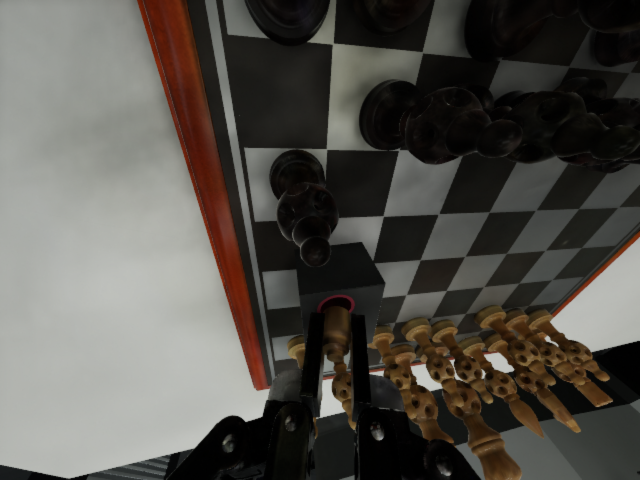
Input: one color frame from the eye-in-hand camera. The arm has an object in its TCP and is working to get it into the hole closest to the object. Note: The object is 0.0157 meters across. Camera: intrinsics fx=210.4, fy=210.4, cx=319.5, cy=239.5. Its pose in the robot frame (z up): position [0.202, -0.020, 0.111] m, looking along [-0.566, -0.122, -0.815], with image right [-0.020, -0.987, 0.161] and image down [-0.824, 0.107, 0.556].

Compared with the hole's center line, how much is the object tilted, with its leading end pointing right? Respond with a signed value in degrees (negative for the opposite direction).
+14
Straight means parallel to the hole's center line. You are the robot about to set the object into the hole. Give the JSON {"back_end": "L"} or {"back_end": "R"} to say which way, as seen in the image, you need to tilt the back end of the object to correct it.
{"back_end": "R"}
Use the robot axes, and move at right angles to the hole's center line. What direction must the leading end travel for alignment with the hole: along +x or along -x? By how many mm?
+x, 2.3 mm
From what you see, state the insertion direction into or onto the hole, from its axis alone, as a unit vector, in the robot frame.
[0.00, 0.00, -1.00]
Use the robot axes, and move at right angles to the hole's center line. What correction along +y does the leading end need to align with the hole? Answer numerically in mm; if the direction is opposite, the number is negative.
-0.2
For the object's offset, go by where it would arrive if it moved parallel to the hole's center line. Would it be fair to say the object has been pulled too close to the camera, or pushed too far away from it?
pushed
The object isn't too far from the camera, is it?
Yes, it is.
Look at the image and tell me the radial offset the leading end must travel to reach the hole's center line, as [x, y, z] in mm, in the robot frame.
[2.3, -0.2, 0.0]
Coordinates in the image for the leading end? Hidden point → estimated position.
(336, 313)
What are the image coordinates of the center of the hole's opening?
(336, 308)
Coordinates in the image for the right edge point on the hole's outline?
(351, 303)
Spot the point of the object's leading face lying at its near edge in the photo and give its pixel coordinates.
(334, 305)
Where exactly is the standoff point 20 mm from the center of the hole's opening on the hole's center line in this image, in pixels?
(345, 343)
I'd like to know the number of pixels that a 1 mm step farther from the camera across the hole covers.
1.2
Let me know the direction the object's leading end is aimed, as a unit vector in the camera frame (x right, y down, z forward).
[0.09, -0.57, 0.81]
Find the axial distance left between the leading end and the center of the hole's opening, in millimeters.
2.0 mm
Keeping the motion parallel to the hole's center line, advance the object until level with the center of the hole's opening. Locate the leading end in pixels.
(335, 310)
